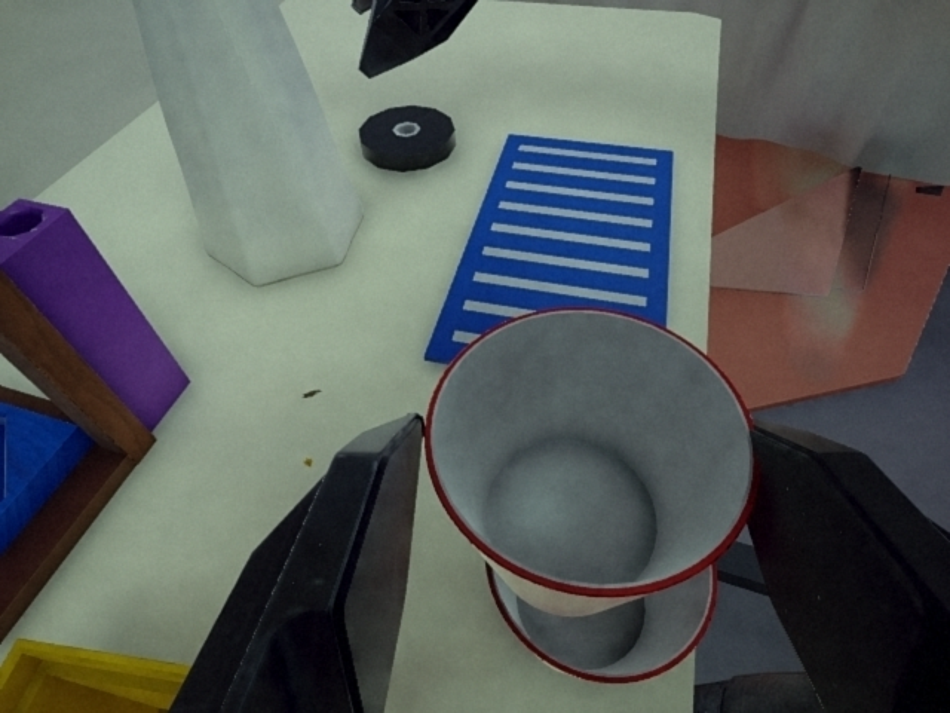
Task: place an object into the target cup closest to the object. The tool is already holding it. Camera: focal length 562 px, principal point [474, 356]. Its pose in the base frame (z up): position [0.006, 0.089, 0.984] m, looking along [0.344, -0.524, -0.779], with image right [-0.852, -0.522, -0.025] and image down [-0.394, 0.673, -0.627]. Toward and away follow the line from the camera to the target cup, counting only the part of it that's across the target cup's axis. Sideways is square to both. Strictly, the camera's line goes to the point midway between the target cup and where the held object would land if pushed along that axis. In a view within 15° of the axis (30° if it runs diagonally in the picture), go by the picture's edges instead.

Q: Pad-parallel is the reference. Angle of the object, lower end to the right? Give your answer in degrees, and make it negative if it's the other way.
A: 0
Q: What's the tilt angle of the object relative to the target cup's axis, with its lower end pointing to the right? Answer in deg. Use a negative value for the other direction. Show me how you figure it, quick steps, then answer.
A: Lower end at [565, 536]
50 mm back along its center line: [586, 425]
If it were straight, that would be at [595, 422]
The difference has a component of 7.5 px to the left
At about 6.22 px/mm, that's 7.5 / 6.22 = 1.2 mm
Its top leans asin(1.2 / 50) = 1° that way, so its lower end points to the right
Answer: +1
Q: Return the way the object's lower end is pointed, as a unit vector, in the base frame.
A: [-0.02, -0.02, -1.00]
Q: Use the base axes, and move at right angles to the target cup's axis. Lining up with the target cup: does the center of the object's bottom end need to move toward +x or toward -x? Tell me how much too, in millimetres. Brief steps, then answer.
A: Move to the right ≈ 8.3 mm, along [-0.99, -0.12, 0.00]
Move away from the viewer ≈ 0.8 mm, along [0.12, -0.99, 0.00]
x: 8.3 × -0.99 + 0.8 × 0.12 = -8.1 mm
Answer: 8.1 mm -x
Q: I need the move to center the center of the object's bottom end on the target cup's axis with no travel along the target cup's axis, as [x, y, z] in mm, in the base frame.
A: [-8.2, -1.9, 0.0]
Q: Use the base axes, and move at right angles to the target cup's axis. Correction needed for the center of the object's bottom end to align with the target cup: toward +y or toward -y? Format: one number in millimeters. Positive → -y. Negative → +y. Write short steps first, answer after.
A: Move to the right ≈ 8.3 mm, along [-0.99, -0.12, 0.00]
Move away from the viewer ≈ 0.8 mm, along [0.12, -0.99, 0.00]
y: 8.3 × -0.12 + 0.8 × -0.99 = -1.8 mm
Answer: +1.8
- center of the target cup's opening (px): [598, 553]
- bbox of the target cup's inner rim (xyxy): [492, 457, 707, 674]
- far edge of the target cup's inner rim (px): [626, 464]
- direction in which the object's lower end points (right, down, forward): [0.06, 0.62, 0.78]
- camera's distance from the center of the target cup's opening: 14.3 cm
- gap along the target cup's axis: 3.4 mm
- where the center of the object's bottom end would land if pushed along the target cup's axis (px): [563, 542]
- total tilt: 2 deg
